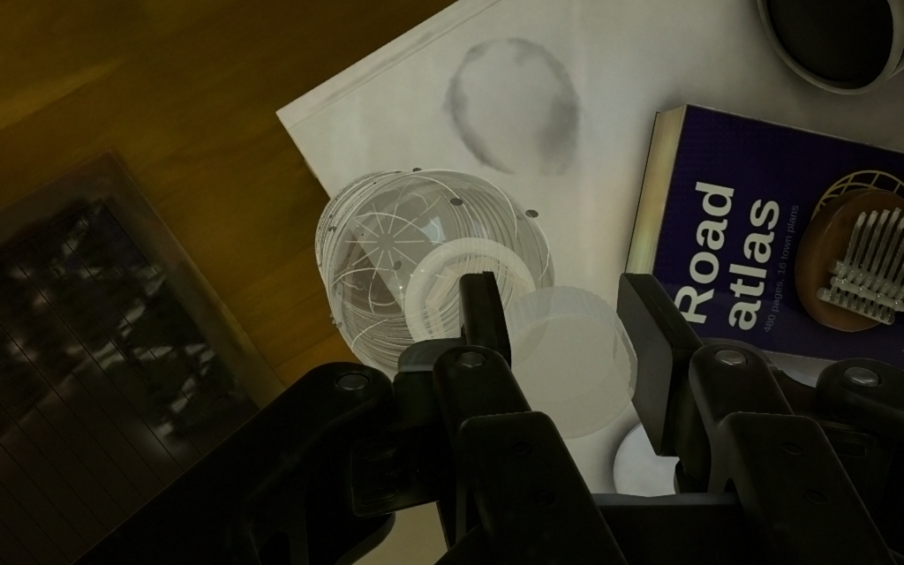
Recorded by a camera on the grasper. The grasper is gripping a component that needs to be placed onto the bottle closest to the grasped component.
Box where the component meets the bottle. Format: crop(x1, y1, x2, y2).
crop(330, 140, 710, 520)
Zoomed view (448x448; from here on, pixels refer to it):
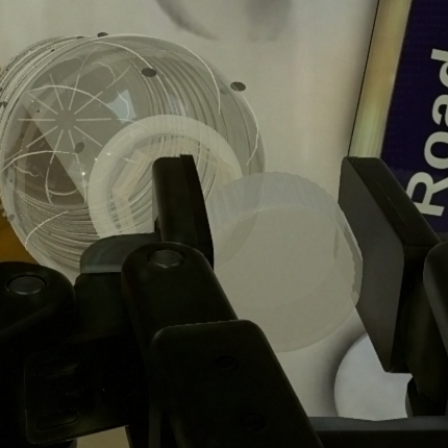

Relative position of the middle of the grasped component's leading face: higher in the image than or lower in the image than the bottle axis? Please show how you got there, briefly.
Leading end at (267, 245), bottle at (182, 205)
Gap along the axis ≈ 11.4 mm
Pushed straight on, it lands at (248, 232)
Its miss has a component of 30.0 px down in the image
Scale that way ≈ 5.2 px/mm
Offset = 30.0 / 5.2 = 5.8 mm
Answer: lower

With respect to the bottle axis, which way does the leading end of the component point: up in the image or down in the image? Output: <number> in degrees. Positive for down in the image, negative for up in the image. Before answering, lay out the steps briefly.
Leading end at (267, 245)
10 mm back along its center line: (276, 272)
If it were straight, that would be at (287, 258)
The difference has a component of 14.4 px down in the image
At about 5.78 px/mm, that's 14.4 / 5.78 = 2.5 mm
Its rear end leans asin(2.5 / 10) = 14° that way, so its leading end points up in the image
Answer: -14
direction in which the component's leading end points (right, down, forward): [-0.02, -0.38, 0.92]
